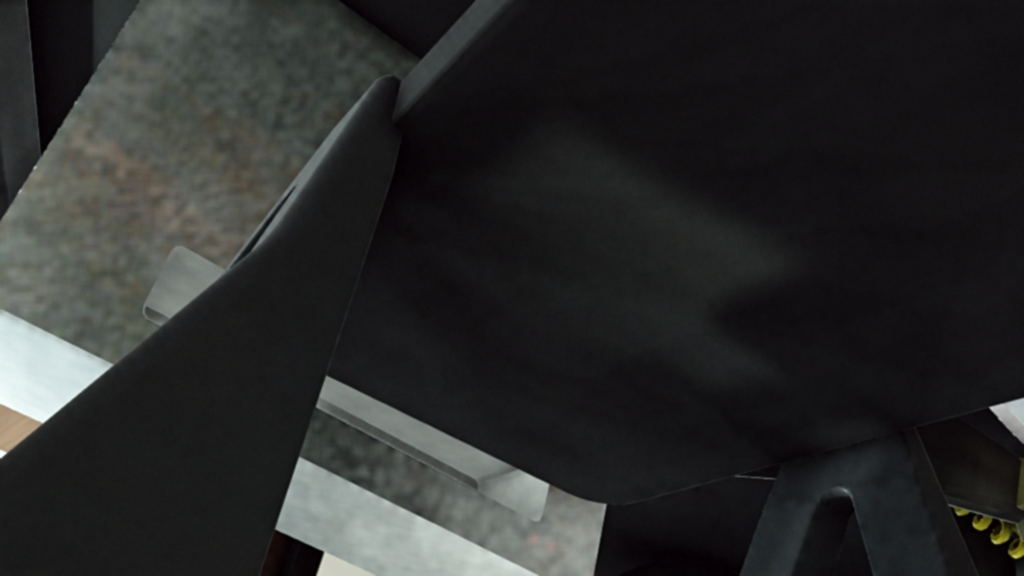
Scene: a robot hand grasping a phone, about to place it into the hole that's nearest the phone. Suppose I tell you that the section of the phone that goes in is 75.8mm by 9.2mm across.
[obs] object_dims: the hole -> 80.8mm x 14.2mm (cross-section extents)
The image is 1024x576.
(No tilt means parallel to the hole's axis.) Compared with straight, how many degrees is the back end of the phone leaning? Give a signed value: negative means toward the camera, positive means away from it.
-5°
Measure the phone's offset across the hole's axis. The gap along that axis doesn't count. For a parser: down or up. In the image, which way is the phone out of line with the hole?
down
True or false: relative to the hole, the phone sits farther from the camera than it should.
True
